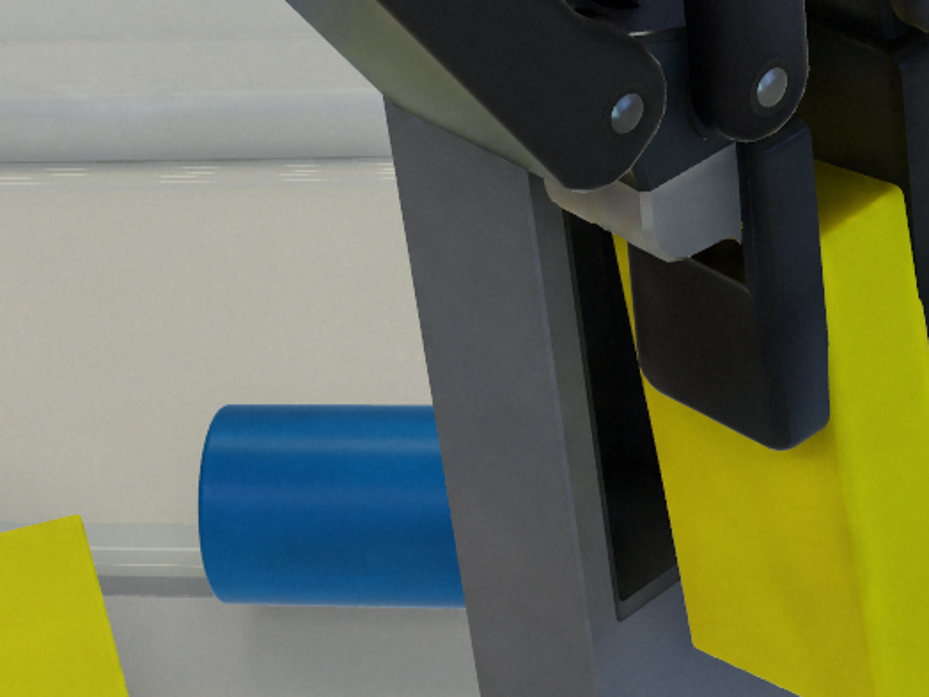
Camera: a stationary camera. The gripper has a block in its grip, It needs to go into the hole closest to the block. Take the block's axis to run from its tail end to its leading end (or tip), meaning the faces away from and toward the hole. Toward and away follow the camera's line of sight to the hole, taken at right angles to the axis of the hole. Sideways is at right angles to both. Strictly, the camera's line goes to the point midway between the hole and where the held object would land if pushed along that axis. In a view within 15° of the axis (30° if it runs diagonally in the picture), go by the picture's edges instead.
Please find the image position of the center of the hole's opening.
[653, 340]
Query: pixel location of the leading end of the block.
[693, 391]
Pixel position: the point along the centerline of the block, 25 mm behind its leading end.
[866, 459]
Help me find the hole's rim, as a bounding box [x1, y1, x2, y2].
[558, 59, 738, 604]
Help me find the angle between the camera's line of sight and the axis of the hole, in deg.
53°
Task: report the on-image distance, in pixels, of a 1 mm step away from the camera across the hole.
5.5
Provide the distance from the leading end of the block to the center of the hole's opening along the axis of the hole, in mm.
8.1 mm
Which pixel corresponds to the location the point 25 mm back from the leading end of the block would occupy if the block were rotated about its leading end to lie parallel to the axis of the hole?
[868, 486]
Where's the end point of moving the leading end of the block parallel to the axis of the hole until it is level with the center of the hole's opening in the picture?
[640, 362]
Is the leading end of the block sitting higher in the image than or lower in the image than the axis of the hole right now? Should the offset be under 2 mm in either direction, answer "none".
lower
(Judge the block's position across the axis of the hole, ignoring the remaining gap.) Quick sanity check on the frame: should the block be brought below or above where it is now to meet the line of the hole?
Above
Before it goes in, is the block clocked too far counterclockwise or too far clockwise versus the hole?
clockwise
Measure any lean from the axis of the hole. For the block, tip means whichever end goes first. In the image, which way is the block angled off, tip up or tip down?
Tip down
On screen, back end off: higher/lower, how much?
Higher, 5°
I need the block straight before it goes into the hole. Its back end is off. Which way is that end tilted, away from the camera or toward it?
Toward the camera.
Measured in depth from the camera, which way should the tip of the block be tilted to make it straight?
Toward the camera
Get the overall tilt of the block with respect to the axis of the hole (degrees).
8°
